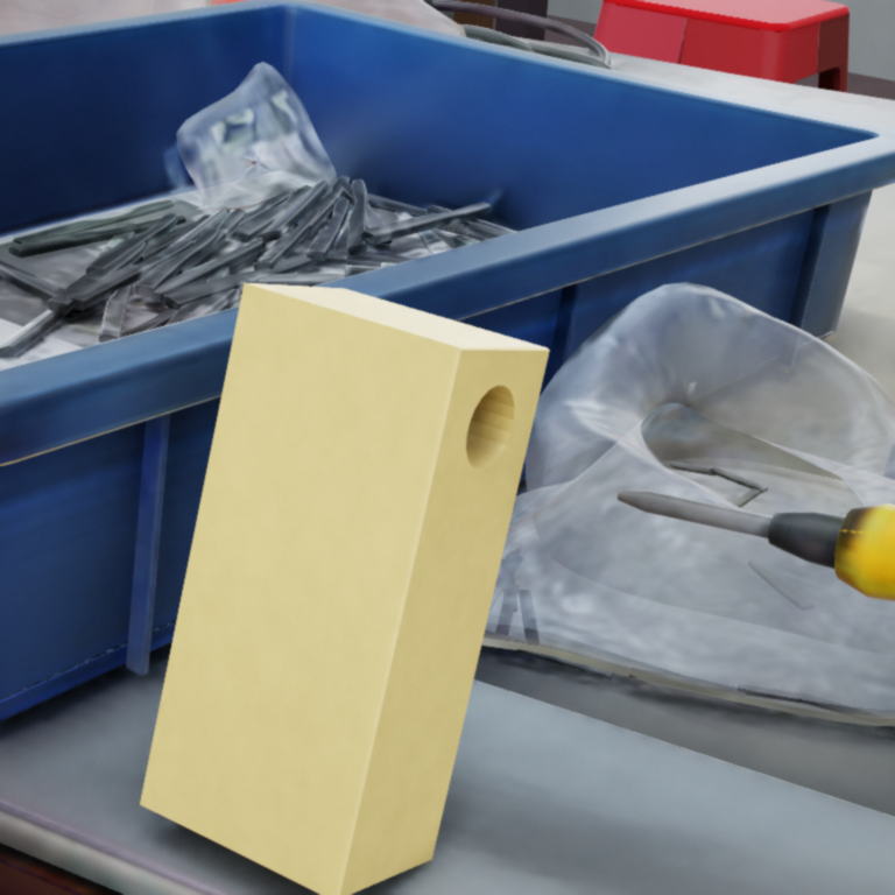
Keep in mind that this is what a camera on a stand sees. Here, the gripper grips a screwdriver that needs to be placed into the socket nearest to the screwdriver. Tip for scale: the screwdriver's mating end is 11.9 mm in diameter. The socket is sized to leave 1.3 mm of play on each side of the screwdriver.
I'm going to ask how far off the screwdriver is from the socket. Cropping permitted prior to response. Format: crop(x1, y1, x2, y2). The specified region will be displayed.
crop(320, 210, 840, 730)
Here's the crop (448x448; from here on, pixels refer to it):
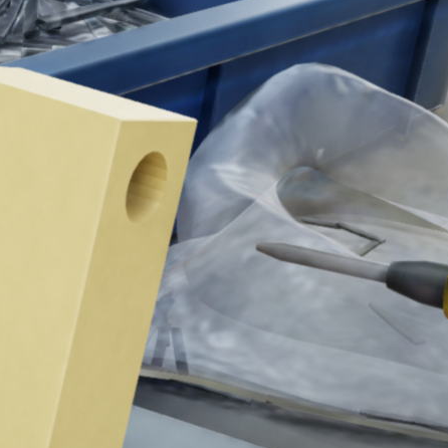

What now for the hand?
Tilt the screwdriver's back end 6° down in the image, pivoting on its leading end. Move the screwdriver 4.0 mm up in the image. Then push it straight in.

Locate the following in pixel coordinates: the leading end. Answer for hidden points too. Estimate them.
[257, 246]

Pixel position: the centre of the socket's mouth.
[146, 187]

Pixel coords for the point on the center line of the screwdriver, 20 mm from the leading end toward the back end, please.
[358, 267]

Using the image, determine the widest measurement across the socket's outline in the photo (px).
76

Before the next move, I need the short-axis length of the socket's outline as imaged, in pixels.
36

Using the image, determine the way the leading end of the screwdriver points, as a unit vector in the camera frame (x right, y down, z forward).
[-0.85, -0.18, 0.50]

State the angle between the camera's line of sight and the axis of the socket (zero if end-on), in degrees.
62

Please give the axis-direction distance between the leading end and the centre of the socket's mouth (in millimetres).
26.4

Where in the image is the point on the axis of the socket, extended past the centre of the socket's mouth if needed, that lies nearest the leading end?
[266, 226]

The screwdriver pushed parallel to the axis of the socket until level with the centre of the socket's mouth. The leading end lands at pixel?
[138, 206]

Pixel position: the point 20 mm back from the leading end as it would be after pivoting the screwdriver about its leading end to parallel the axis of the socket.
[355, 278]

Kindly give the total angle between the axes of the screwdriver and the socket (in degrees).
6
